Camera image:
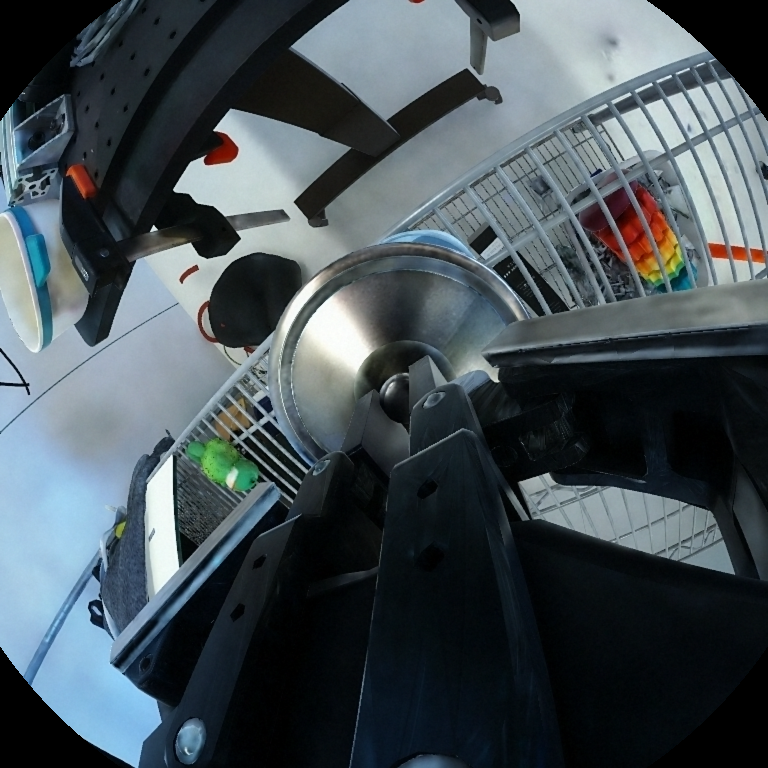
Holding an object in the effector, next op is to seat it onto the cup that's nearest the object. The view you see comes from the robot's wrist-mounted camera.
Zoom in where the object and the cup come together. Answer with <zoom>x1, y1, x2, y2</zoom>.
<zoom>230, 190, 600, 560</zoom>
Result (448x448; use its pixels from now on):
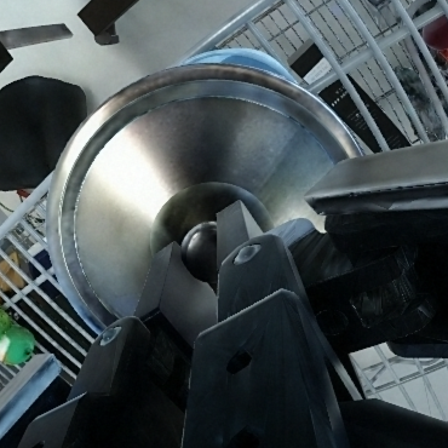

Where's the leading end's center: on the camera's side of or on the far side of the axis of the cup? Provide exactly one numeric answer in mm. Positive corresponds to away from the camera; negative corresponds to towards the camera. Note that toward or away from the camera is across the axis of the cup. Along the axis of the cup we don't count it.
27

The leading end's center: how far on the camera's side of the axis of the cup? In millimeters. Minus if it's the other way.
-27

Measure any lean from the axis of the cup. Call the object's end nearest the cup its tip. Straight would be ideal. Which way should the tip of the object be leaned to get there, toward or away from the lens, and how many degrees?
Toward the lens, 15°

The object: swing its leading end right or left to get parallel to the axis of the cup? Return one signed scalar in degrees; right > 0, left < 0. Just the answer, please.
7
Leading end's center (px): (212,238)
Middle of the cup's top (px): (229,135)
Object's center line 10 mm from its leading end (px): (213,252)
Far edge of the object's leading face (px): (176,351)
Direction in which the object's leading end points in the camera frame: [0.04, -0.35, 0.93]
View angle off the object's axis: 21 degrees
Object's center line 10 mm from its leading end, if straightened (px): (206,258)
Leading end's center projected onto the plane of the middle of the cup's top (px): (219,215)
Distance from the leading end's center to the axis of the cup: 27 mm
